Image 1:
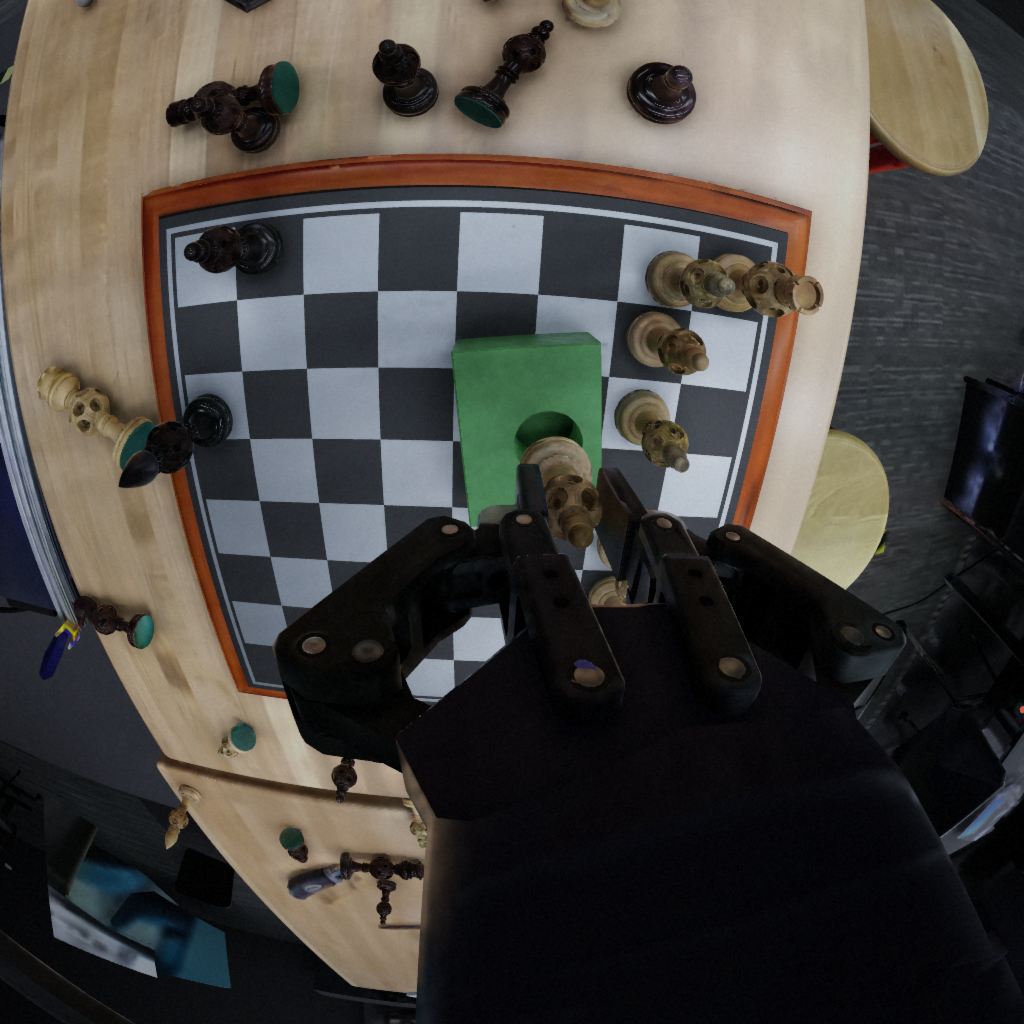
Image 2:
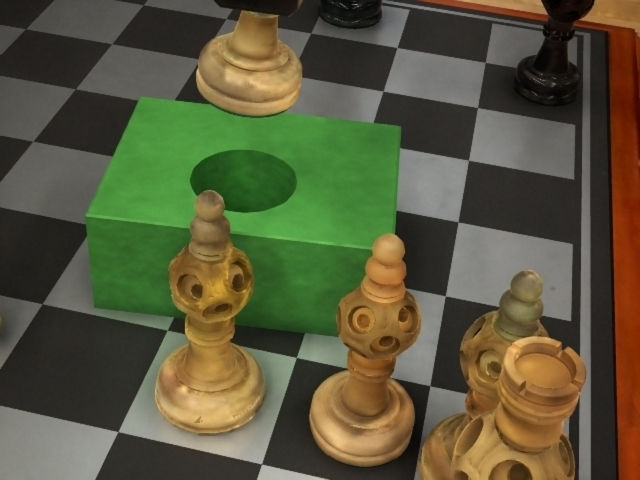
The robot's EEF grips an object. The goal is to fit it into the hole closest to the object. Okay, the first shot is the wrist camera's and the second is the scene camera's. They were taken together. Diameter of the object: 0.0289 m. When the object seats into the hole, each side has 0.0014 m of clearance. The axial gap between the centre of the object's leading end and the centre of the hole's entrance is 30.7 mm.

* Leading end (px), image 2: (246, 89)
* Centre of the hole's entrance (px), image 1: (548, 444)
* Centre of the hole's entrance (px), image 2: (244, 179)
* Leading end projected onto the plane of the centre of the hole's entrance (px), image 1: (547, 444)
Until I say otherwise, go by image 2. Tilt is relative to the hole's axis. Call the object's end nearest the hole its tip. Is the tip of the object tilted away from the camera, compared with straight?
Yes
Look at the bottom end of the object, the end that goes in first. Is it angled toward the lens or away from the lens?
away
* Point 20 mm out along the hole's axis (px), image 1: (552, 460)
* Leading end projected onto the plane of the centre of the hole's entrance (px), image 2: (244, 178)
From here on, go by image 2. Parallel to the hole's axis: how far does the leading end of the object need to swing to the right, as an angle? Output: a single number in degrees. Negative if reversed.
6
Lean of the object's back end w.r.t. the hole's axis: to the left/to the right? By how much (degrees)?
Right, 6 degrees
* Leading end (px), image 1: (554, 470)
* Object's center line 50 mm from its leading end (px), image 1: (571, 516)
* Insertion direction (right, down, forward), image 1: [-0.02, -0.47, 0.88]
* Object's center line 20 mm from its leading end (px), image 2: (256, 25)
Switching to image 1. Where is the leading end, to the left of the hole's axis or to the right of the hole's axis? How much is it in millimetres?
Left, 1 mm
